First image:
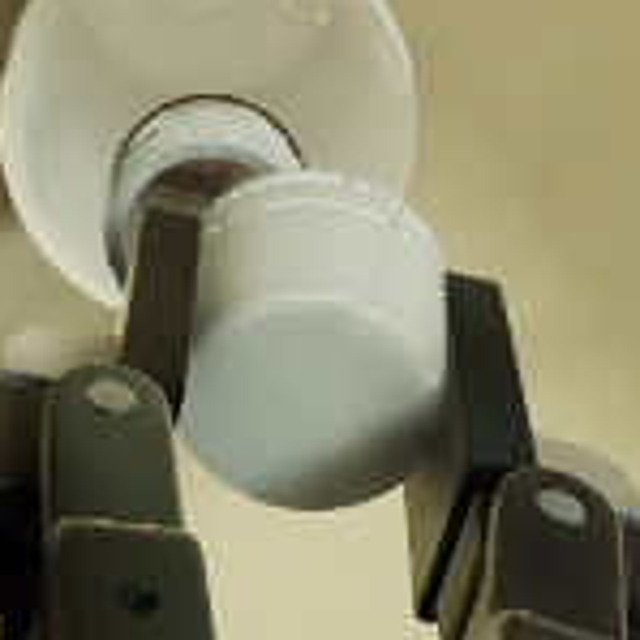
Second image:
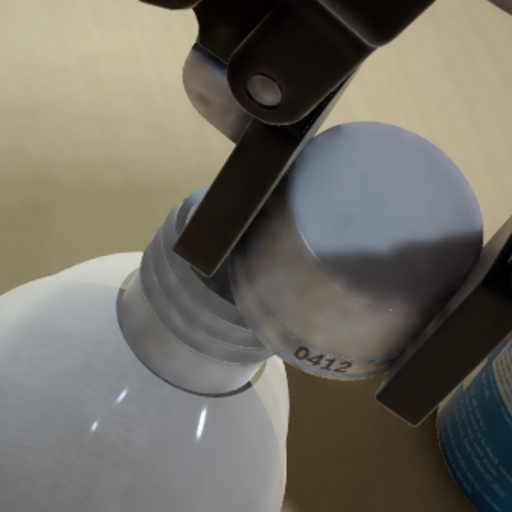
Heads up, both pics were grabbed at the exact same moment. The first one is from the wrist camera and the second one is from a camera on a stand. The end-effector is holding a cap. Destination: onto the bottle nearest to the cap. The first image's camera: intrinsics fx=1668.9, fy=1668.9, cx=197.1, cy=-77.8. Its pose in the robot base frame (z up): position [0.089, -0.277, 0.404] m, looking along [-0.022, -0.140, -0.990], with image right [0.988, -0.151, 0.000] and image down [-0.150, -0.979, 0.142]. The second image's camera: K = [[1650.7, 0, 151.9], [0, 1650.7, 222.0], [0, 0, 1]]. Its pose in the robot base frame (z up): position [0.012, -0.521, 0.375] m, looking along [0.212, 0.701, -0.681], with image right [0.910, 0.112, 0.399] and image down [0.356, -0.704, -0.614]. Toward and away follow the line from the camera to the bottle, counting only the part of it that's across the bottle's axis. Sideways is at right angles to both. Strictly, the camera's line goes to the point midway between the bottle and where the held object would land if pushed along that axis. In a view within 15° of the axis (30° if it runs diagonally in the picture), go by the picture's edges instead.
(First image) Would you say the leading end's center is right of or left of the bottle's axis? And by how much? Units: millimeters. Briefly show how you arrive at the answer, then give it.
Leading end at (310, 282), bottle at (209, 242)
Gap along the axis ≈ 4.9 mm
Pushed straight on, it lands at (308, 268)
Its miss has a component of 94.9 px right
Scale that way ≈ 8.09 px/mm
Offset = 94.9 / 8.09 = 11.7 mm
=> Right, 11.7 mm
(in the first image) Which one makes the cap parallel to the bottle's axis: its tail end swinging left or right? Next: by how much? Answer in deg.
Right, 6°
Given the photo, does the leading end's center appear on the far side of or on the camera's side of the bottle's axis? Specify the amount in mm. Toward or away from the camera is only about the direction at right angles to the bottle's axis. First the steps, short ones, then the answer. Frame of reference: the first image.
The first image: leading end at (310, 282), bottle at (209, 242)
The second image: leading end at (330, 281), bottle at (249, 248)
Let g be the gap along the axis, d the offset away from the first image's camera, and s the offset to the right in the first image
s ≈ 11.7 mm
In the first image it looks 5.0 mm out along the axis: 0.33 g + 0.94 d - 0.08 s = 5.0
In the second image it looks 3.2 mm out along the axis: 0.75 g - 0.63 d + 0.21 s = 3.2
Solving: g = 4.9 mm, d = 4.6 mm
=> Far side, 4.6 mm
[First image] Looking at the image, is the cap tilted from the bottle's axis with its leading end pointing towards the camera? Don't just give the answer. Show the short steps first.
If it were straight, the cap would be seen about 21° from end-on
It's seen about 36° from end-on
Its tail end leans 36 - 21 = 15° away from the camera, so its leading end points towards the camera
=> Yes
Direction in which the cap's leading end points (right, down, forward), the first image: [0.08, -0.40, 0.91]
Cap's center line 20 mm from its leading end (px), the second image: (379, 220)
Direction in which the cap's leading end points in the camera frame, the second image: [-0.25, 0.46, 0.85]
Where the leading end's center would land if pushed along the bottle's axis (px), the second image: (315, 299)
